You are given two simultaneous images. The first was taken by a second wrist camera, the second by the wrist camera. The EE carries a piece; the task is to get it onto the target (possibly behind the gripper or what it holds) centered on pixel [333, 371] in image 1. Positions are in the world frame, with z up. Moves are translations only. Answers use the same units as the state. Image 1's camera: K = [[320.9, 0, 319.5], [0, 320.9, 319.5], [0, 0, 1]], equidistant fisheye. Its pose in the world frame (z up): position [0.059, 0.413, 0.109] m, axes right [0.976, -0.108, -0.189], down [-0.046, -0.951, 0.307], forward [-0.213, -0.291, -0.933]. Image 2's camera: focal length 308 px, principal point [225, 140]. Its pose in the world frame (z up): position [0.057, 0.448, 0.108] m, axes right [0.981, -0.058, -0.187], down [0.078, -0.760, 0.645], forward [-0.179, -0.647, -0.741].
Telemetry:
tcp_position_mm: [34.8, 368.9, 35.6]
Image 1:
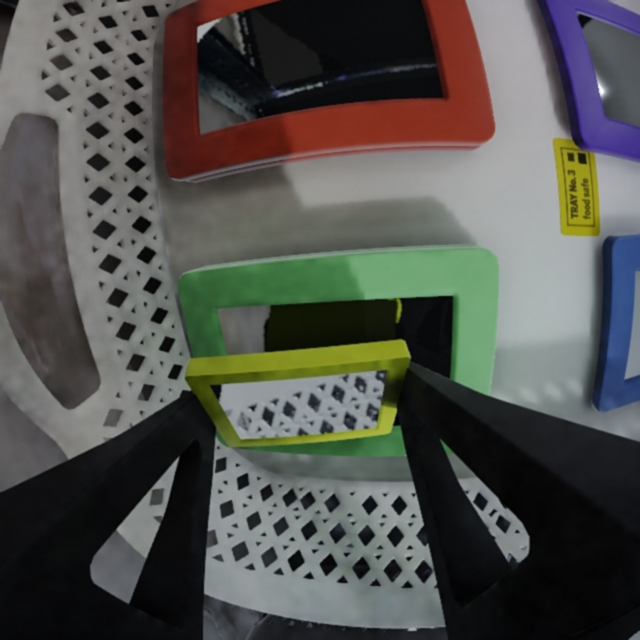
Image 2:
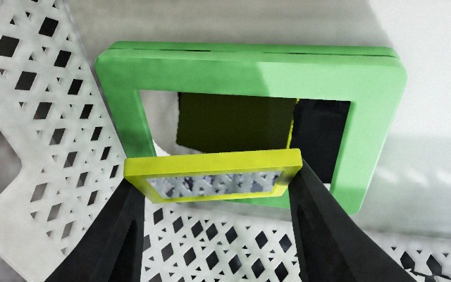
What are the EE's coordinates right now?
[34.8, 368.9, 35.6]
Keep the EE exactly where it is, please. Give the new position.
[34.8, 368.9, 35.6]
